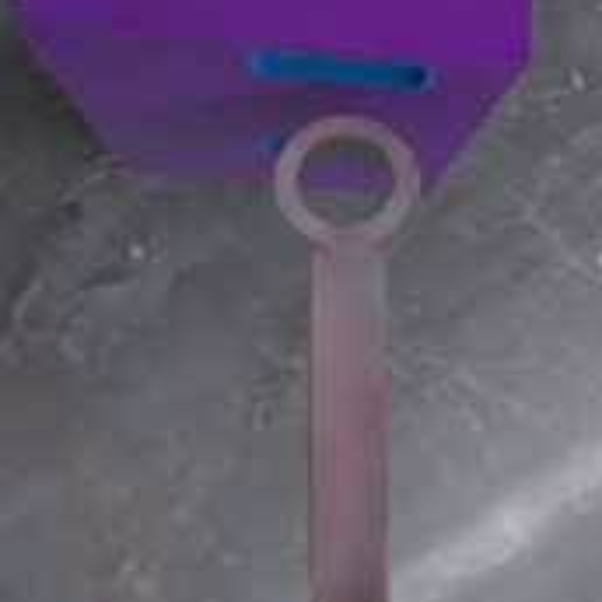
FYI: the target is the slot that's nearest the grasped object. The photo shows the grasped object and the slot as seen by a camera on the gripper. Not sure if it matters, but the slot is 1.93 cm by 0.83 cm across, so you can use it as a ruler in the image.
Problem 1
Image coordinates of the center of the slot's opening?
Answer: (342, 70)
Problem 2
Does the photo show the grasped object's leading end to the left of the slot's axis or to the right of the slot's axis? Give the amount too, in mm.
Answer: Right, 0.8 mm
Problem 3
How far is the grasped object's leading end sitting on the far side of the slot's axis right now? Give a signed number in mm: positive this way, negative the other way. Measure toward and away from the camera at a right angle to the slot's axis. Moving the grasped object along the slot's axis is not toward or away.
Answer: 3.1
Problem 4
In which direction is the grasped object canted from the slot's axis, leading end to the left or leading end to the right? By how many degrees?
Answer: Left, 5°
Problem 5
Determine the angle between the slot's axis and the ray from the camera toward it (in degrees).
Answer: 72°
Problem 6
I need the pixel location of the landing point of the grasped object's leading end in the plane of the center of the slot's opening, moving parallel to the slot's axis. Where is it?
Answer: (348, 79)
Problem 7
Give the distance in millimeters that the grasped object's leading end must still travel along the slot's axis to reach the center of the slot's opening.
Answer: 5.4 mm
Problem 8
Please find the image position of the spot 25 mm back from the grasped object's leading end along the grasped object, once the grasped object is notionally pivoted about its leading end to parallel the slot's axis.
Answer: (328, 334)
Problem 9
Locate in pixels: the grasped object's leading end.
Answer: (344, 122)
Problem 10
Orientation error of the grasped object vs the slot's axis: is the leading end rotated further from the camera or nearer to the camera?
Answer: Further
